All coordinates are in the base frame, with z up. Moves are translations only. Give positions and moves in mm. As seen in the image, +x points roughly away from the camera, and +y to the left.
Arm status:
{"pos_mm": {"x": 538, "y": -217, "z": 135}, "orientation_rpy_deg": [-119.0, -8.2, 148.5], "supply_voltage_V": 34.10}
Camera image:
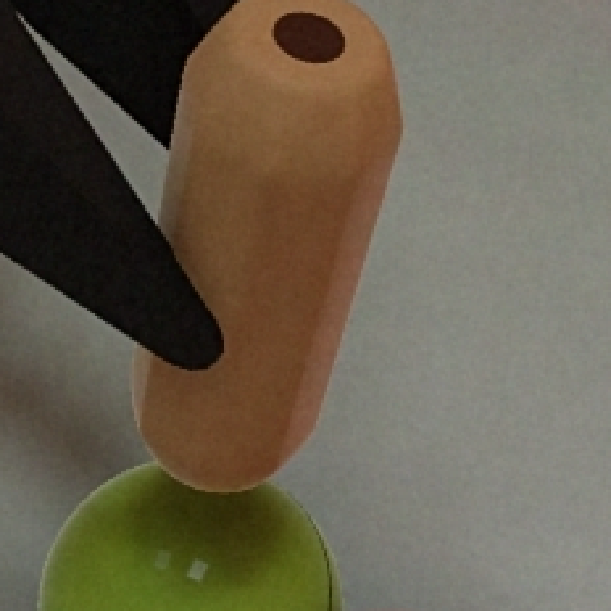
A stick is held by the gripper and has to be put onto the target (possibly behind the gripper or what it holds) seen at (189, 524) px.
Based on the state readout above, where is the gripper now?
{"x": 538, "y": -217, "z": 135}
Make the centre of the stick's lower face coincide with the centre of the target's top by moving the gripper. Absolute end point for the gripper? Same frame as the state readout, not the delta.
{"x": 538, "y": -214, "z": 121}
